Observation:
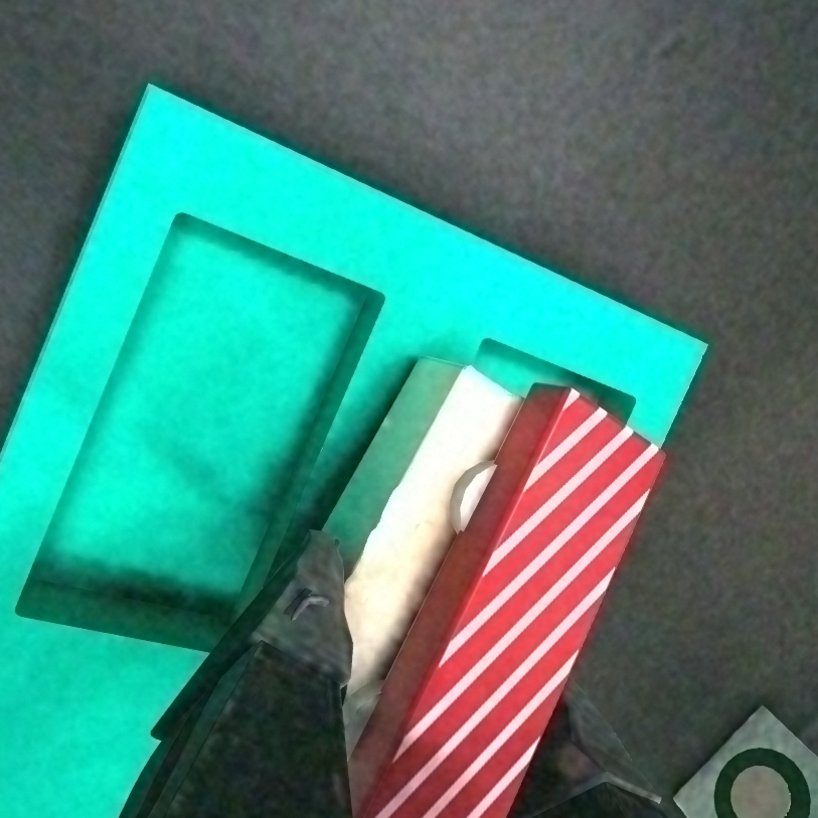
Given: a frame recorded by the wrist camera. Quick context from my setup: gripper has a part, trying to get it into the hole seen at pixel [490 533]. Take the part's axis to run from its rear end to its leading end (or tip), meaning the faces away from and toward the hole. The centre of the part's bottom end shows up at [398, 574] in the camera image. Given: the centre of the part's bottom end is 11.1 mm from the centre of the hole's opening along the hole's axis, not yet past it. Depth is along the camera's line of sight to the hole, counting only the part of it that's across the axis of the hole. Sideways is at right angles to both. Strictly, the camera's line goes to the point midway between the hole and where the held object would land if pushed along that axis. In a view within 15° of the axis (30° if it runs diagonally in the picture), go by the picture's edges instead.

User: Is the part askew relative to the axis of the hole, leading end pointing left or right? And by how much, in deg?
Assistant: Left, 12°

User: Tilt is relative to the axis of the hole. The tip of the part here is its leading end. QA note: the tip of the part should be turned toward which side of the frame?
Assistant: Right

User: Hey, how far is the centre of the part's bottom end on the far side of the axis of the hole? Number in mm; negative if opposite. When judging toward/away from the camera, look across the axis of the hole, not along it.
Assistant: -12.3

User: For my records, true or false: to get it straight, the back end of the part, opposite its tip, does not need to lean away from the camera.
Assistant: False

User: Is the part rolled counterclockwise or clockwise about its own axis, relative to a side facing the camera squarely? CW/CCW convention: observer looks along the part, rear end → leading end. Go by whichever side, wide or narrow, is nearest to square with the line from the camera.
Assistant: Counterclockwise

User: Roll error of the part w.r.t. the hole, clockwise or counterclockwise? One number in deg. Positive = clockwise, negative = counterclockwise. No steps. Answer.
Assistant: 11

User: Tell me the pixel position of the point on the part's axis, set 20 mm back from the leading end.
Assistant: [447, 612]

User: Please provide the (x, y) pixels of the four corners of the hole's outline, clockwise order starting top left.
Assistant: [484, 335], [638, 398], [495, 709], [333, 677]

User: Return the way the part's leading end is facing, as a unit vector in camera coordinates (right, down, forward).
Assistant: [-0.43, 0.00, 0.90]

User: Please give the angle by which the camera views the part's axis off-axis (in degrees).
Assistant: 28°

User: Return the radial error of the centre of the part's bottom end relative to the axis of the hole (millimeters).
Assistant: 22.2 mm

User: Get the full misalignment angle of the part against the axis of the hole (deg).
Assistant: 13°
